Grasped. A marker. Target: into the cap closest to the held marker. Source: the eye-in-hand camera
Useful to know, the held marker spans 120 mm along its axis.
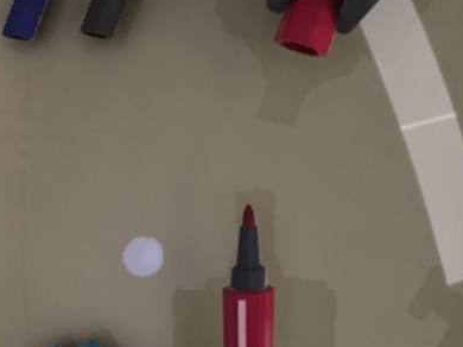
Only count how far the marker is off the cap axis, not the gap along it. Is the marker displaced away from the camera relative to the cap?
No

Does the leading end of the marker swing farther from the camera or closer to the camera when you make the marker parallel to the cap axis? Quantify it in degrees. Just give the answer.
1.5 degrees closer

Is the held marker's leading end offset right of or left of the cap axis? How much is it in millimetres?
0 mm

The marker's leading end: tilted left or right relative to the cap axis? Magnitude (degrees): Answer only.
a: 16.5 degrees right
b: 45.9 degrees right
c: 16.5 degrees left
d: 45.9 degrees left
c

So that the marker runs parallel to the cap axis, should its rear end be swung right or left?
Left
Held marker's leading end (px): [248, 203]
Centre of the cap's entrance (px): [299, 48]
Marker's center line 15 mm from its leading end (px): [248, 275]
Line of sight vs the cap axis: 76.4 degrees
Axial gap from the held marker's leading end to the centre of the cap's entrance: 35 mm
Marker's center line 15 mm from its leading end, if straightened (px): [228, 272]
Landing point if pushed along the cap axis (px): [303, 41]
